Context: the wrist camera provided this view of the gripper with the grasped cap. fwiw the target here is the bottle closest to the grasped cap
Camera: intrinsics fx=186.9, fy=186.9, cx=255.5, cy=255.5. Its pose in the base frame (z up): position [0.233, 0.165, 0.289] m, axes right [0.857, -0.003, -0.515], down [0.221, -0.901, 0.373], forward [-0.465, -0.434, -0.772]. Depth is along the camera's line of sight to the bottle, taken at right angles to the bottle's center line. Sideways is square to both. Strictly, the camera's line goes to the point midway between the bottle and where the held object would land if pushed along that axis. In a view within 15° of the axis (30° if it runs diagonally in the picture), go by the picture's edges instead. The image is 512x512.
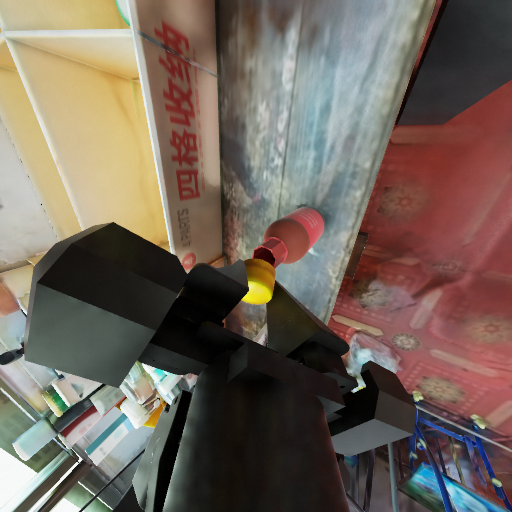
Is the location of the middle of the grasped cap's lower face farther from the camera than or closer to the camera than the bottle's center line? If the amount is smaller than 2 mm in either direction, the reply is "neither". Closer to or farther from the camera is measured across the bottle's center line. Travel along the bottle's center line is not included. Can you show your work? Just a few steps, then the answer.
Leading end at (257, 270), bottle at (263, 259)
Gap along the axis ≈ 17.7 mm
Pushed straight on, it lands at (266, 262)
Its miss has a component of 0.1 px closer to the camera
Scale that way ≈ 0.8 px/mm
Offset = 0.1 / 0.8 = 0.1 mm
Answer: neither
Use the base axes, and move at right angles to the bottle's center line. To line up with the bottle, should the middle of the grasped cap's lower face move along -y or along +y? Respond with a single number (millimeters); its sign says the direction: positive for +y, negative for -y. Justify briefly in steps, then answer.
Move down in the image ≈ -4.4 mm, along [0.74, -0.67, 0.00]
Move farther from the camera ≈ 0.2 mm, along [-0.67, -0.74, 0.00]
y: -4.4 × -0.67 + 0.2 × -0.74 = 2.8 mm
Answer: 2.8
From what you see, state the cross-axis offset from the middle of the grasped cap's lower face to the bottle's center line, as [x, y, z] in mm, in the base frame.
[-3.4, 2.9, 0.0]
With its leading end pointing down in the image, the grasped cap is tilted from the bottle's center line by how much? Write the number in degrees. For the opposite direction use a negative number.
-26
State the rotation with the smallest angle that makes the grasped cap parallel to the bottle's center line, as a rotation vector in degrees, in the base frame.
[-19, -18, 0]
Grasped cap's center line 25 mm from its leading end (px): (251, 292)
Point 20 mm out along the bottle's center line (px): (253, 267)
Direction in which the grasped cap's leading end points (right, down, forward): [0.20, -0.70, 0.69]
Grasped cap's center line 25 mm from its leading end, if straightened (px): (242, 283)
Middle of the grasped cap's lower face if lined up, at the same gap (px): (254, 266)
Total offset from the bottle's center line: 4.4 mm
